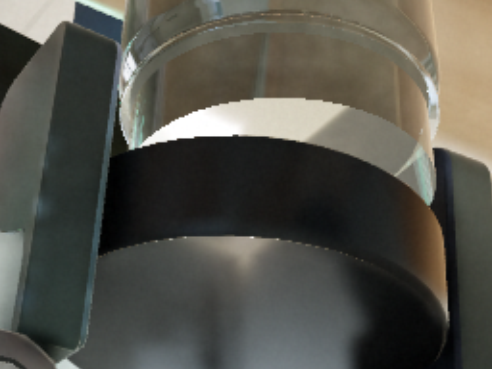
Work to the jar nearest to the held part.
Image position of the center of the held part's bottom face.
(243, 246)

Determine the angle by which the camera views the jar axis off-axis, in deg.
58°

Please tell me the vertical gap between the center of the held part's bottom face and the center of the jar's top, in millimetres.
8 mm

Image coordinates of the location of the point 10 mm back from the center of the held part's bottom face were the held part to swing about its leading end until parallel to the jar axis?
(242, 329)

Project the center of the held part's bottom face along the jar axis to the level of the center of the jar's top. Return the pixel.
(244, 186)

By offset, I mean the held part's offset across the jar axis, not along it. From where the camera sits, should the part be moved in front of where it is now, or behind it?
behind

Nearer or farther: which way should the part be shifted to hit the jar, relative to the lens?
Farther

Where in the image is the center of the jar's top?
(278, 190)

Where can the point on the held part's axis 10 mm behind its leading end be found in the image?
(240, 329)

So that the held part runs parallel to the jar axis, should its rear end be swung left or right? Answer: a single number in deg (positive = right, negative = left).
+2

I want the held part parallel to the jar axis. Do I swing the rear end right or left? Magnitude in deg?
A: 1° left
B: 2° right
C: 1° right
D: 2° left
B

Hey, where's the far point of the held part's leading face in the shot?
(245, 334)

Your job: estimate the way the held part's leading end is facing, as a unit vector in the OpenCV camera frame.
[0.08, -0.77, 0.64]
